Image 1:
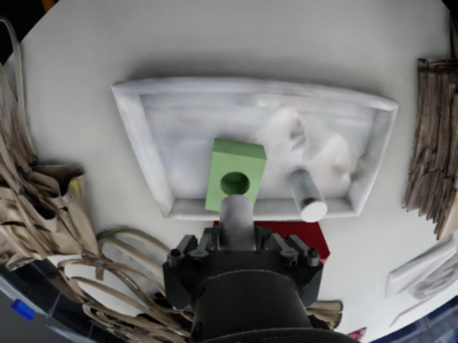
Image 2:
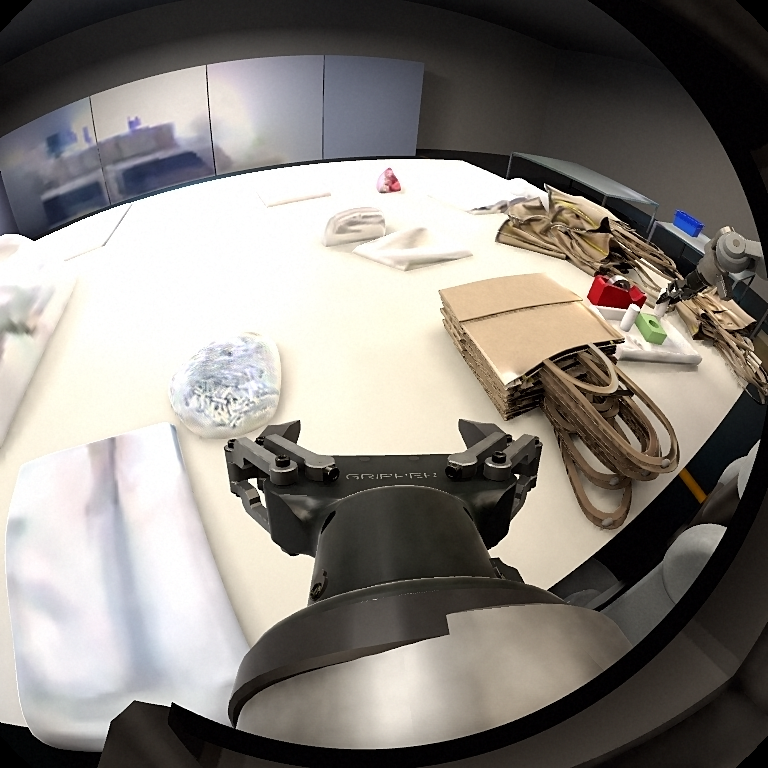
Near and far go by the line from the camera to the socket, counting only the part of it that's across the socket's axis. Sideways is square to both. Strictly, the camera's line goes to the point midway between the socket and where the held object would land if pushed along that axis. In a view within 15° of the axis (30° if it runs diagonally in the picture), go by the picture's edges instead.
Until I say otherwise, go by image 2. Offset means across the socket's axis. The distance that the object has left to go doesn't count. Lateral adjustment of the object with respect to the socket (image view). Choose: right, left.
Right
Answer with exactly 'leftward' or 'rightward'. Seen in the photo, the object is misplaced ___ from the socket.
leftward
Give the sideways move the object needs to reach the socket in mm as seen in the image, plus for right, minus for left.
+2.5 mm
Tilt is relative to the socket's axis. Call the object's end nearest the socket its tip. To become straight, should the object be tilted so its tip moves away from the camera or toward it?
It should be tilted so its tip moves away from the camera.
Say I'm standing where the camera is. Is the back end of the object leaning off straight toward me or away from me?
Away
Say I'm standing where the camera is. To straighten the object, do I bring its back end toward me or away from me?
Toward
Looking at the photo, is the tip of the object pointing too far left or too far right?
It's pointing too far right.
